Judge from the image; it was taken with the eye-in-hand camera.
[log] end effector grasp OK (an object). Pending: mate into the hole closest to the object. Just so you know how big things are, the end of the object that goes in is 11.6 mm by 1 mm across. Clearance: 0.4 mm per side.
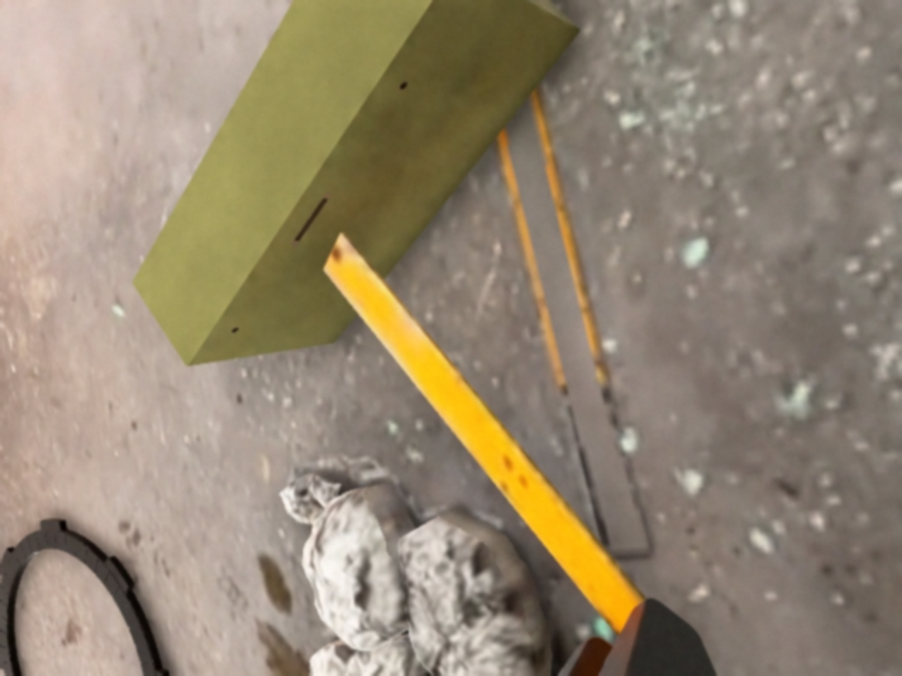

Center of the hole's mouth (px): (311, 219)
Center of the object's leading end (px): (332, 250)
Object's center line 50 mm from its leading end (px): (483, 433)
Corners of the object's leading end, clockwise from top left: (340, 231), (343, 230), (325, 268), (322, 269)
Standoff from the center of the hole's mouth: 8 mm
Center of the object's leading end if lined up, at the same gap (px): (332, 247)
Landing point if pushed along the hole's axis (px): (311, 222)
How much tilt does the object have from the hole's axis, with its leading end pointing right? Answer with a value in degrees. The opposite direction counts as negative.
-2
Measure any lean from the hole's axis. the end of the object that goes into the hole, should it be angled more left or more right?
right
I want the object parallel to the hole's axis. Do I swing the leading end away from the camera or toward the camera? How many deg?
Away, 1°
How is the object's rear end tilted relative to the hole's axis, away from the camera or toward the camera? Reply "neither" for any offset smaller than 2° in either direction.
neither
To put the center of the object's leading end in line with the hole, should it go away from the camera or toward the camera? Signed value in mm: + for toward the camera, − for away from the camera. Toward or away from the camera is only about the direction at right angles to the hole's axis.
1
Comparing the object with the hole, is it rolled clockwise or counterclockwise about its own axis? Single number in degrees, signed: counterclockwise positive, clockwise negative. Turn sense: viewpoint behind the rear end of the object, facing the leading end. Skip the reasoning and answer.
14
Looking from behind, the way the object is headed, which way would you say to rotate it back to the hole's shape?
Clockwise.
